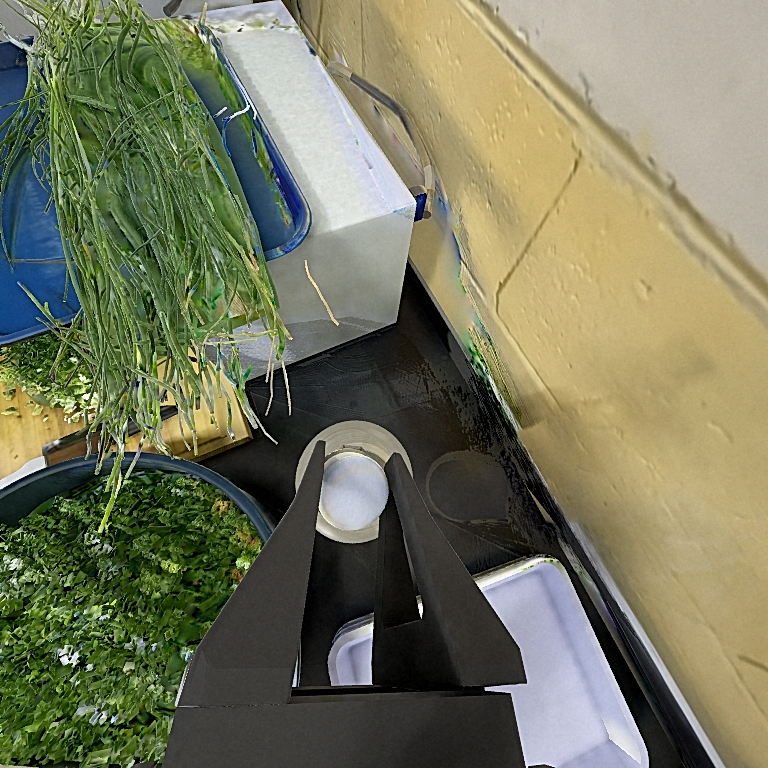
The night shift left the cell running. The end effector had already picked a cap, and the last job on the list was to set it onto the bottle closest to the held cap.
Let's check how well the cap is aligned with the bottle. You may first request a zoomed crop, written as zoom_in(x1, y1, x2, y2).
zoom_in(280, 410, 420, 550)
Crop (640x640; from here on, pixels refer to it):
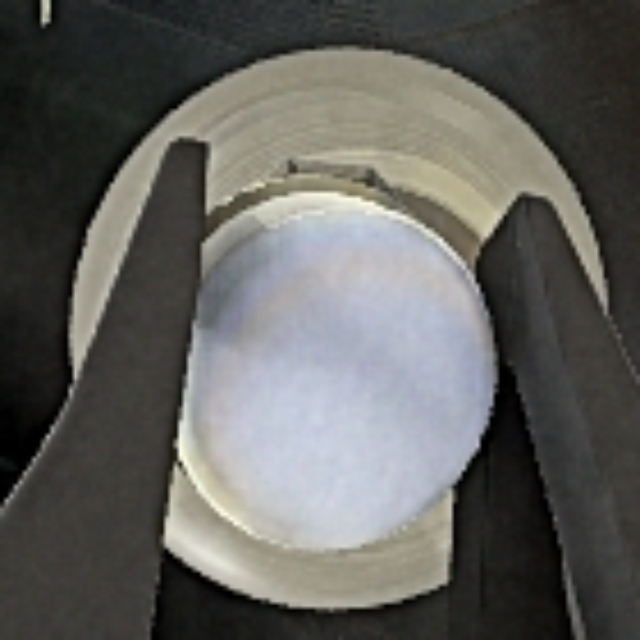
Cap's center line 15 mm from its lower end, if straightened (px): x=298, y=335
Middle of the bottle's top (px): x=318, y=267
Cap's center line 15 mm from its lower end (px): x=333, y=370
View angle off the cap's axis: 13°
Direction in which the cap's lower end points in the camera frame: [-0.27, 0.14, 0.95]
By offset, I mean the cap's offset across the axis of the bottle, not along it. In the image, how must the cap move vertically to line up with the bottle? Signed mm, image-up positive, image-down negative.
+9 mm
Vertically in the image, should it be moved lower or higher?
Higher
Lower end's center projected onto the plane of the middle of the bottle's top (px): x=315, y=347
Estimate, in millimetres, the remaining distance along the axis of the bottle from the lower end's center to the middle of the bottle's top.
Hard to tell from nearly end-on: about 4 to 22 mm. A side view would help.
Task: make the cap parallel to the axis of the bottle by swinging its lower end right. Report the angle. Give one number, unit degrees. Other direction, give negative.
13
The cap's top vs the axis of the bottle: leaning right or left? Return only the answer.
Right
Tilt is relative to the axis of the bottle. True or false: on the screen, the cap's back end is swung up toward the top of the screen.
False
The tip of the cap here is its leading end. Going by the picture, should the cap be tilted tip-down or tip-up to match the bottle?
tip-down
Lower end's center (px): x=306, y=341
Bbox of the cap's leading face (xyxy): [138, 175, 464, 513]
